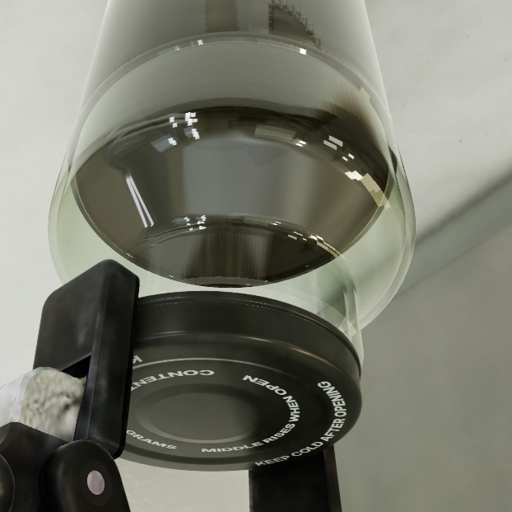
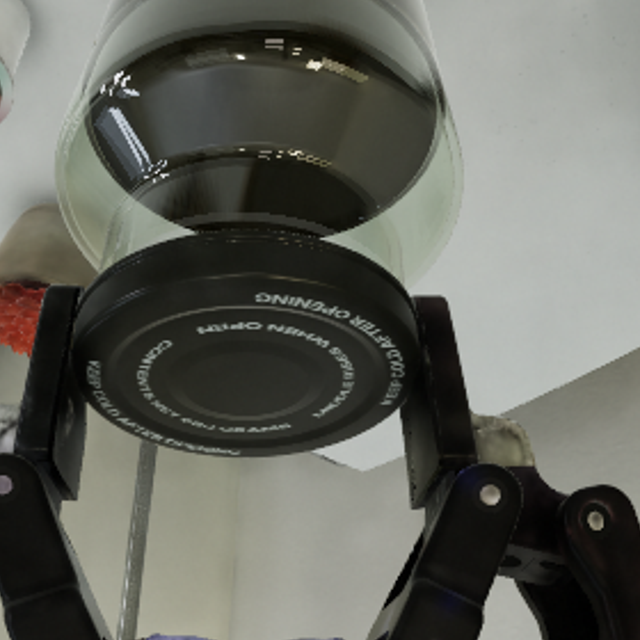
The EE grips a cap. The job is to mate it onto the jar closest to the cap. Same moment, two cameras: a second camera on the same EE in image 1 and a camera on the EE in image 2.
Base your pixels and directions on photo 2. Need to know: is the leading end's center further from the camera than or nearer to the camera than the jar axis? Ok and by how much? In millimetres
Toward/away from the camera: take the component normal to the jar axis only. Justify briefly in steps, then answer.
Photo 2: leading end at x=245, y=343, jar at x=249, y=320
Photo 1: leading end at x=203, y=378, jar at x=222, y=364
Let g be the gap along the axis, d the offset away from photo 2's camera, and s the offset to the right in photo 2
s ≈ -0.4 mm
In photo 2 it looks 4.6 mm out along the axis: 0.82 g + 0.58 d = 4.6
In photo 1 it looks -4.0 mm across the axis (right is positive): -0.77 d + 0.63 s = -4.0
Solving: g = 2.2 mm, d = 4.9 mm
Answer: 4.9 mm further
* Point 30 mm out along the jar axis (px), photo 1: x=218, y=495
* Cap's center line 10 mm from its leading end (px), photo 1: x=203, y=419
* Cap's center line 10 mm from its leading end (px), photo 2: x=245, y=387
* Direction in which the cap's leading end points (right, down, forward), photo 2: [0.01, -0.73, 0.68]
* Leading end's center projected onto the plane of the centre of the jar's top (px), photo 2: x=246, y=334
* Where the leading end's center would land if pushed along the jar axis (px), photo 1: x=204, y=370
